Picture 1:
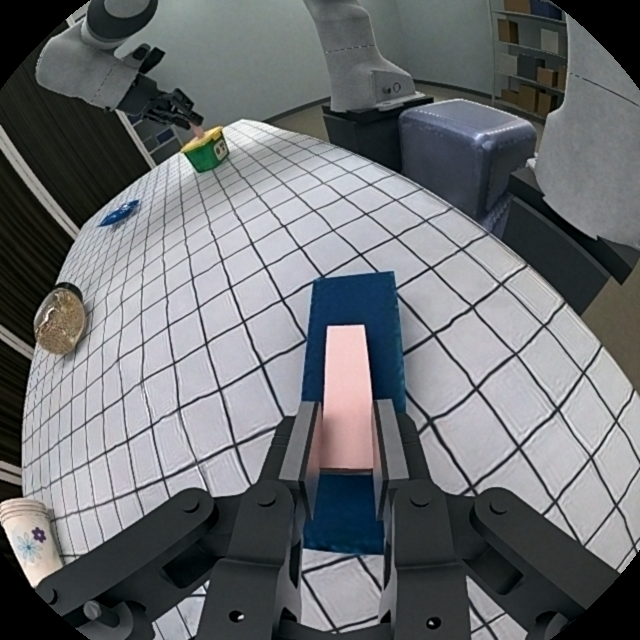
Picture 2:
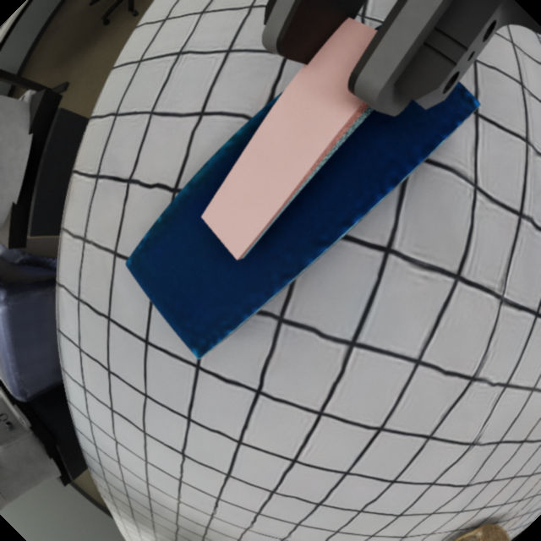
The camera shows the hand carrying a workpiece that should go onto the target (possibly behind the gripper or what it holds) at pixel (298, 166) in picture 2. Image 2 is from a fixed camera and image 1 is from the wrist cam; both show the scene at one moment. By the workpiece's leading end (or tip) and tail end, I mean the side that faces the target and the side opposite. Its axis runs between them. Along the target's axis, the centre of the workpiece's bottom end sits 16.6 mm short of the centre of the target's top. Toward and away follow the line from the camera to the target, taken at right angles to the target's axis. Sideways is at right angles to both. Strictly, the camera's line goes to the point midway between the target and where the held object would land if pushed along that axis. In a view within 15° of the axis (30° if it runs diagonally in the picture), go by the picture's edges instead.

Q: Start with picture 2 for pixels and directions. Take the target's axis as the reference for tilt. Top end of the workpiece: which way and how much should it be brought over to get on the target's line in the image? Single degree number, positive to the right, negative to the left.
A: 15°
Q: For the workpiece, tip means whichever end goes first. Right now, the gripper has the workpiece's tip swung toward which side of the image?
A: Right
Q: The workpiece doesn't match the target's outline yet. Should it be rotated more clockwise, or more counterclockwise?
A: It should be rotated more clockwise.
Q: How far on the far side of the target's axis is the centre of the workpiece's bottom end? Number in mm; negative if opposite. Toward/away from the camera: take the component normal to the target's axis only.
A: +2.0
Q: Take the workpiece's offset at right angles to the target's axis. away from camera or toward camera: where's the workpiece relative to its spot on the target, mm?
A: away from camera, 2.0 mm
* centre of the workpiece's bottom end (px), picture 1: [346, 392]
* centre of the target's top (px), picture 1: [351, 395]
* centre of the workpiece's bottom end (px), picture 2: [301, 139]
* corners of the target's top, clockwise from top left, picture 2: [123, 264], [384, 21], [483, 104], [197, 362]
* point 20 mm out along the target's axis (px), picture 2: [290, 144]
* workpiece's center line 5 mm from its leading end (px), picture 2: [294, 134]
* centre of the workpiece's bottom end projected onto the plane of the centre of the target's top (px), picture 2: [306, 158]
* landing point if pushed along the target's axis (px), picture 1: [352, 402]
